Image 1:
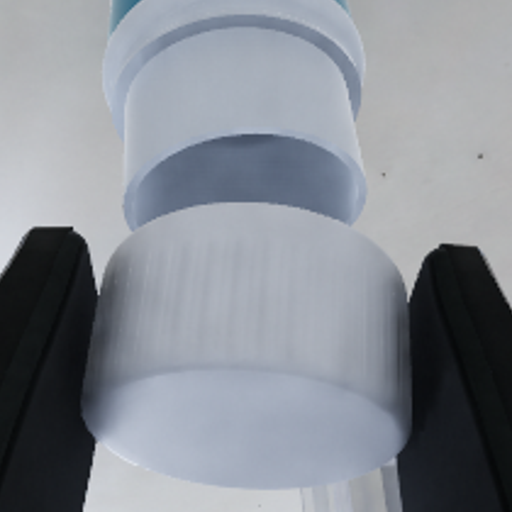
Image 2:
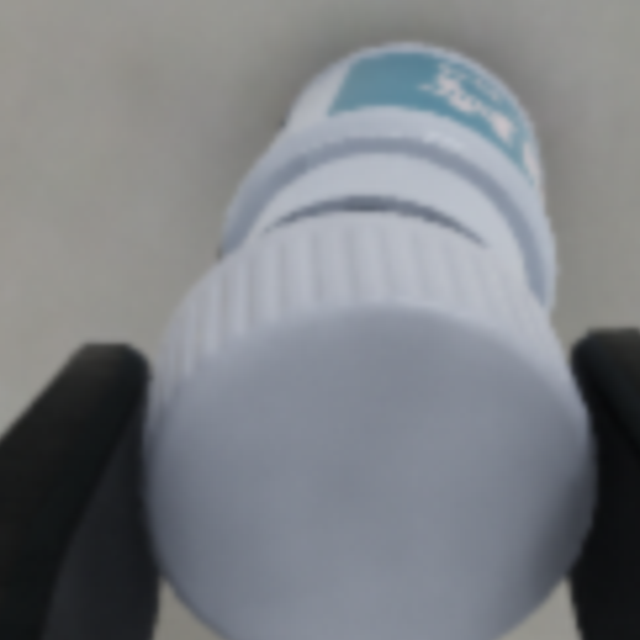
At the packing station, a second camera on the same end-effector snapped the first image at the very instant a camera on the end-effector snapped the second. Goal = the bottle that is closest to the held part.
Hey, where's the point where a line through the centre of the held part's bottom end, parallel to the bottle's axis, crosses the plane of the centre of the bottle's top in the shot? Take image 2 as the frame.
[369, 346]
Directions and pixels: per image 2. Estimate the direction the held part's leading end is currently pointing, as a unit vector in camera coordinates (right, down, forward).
[-0.05, -0.20, 0.98]
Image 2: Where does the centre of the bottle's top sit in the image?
[369, 349]
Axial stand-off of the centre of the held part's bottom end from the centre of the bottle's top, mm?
12.8 mm
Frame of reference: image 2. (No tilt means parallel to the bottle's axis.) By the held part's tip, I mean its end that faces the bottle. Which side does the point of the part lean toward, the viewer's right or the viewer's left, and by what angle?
The viewer's left, 9°
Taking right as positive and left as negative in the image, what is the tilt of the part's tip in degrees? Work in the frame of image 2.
-9°
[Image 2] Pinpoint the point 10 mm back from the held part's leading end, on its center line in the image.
[364, 455]
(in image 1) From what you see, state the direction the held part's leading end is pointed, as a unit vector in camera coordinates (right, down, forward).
[0.04, -0.84, 0.54]
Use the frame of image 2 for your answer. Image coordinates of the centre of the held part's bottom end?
[357, 399]
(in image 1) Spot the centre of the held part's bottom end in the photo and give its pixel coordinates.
[254, 297]
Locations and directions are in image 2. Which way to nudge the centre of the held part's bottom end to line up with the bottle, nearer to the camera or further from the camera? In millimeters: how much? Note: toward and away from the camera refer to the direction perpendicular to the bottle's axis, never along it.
0.4 mm further
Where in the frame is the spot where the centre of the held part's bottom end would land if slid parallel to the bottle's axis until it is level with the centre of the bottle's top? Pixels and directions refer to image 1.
[246, 208]
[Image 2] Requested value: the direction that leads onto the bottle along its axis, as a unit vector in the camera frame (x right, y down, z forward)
[0.10, -0.12, 0.99]
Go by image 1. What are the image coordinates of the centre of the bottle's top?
[245, 207]
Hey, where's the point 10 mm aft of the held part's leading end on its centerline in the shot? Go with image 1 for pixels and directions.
[249, 373]
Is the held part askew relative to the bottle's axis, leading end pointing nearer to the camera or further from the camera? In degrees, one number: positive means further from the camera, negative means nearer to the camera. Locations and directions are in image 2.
-3
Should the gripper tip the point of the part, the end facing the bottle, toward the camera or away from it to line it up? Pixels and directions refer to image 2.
Away from it
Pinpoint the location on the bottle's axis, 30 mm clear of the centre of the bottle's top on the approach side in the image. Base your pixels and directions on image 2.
[338, 492]
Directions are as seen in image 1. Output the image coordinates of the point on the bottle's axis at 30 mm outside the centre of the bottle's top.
[267, 436]
